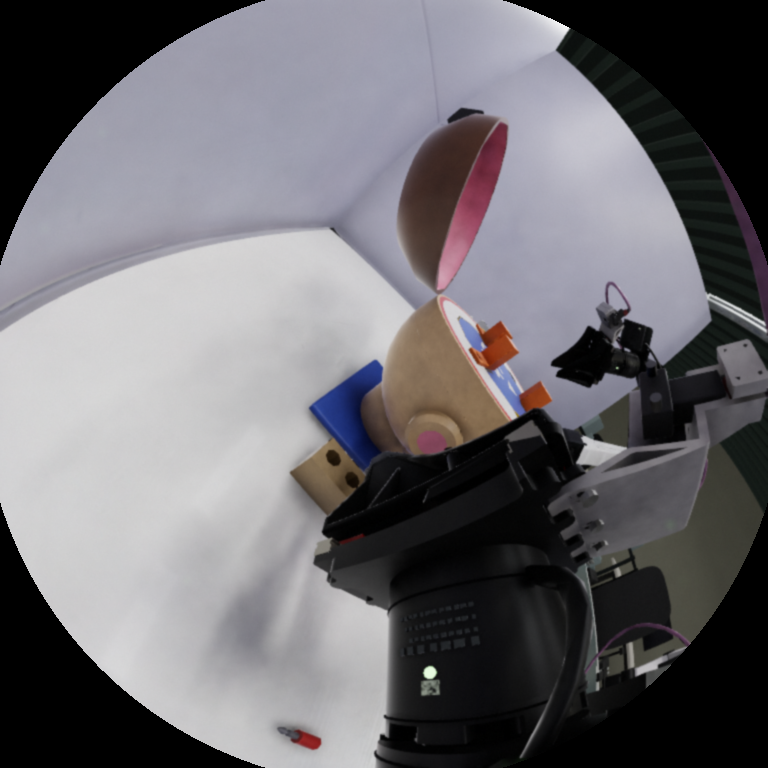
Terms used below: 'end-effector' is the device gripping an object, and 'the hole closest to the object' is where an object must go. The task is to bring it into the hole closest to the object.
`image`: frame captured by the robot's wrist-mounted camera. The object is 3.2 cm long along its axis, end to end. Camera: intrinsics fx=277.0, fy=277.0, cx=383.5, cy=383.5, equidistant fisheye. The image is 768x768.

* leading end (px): [365, 472]
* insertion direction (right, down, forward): [-0.68, 0.54, 0.49]
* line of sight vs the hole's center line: 44 degrees
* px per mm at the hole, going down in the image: 1.3
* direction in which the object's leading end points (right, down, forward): [-0.71, 0.35, 0.61]
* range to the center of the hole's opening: 21.8 cm
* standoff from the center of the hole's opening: 19 mm
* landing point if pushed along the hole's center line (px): [349, 480]
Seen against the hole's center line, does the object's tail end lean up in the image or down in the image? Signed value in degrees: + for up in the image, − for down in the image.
-11
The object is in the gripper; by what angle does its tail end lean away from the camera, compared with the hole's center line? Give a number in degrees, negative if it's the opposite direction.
-6
